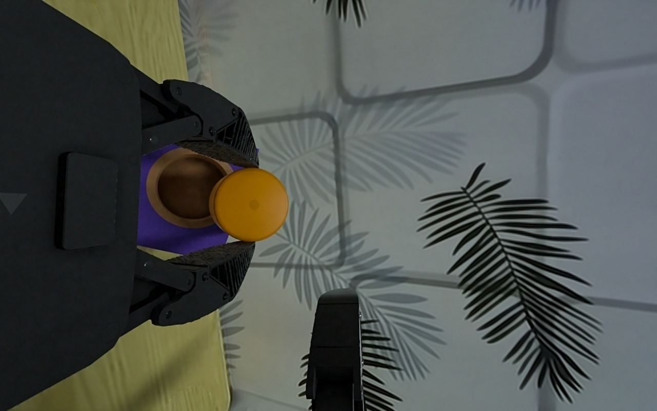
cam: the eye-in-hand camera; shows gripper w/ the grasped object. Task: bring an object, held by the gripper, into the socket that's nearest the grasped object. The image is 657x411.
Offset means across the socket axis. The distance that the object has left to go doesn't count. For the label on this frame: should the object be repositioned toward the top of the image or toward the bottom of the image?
Top
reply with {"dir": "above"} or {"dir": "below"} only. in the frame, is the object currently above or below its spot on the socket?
{"dir": "below"}
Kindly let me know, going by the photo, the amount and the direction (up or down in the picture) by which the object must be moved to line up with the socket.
Up, 14 mm
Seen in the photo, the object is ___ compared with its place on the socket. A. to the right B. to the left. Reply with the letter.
A
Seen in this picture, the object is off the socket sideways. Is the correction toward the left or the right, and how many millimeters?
Toward the left, 35 mm
